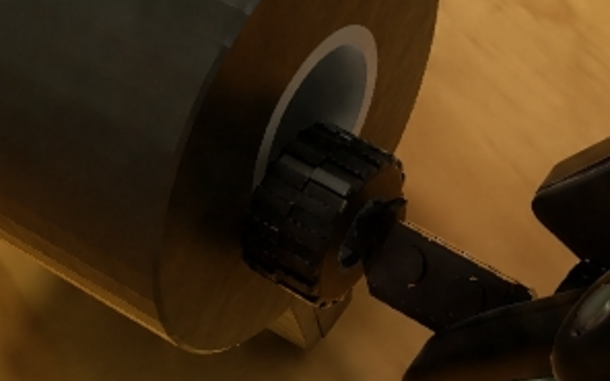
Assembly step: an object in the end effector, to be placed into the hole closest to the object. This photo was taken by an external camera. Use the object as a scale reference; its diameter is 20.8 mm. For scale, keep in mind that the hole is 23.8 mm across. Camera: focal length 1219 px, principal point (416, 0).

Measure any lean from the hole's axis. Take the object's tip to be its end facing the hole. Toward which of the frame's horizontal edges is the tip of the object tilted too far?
Toward the top edge

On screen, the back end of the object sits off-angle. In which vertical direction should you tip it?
Up

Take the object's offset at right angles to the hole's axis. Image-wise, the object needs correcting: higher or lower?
Higher

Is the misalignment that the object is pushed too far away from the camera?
No
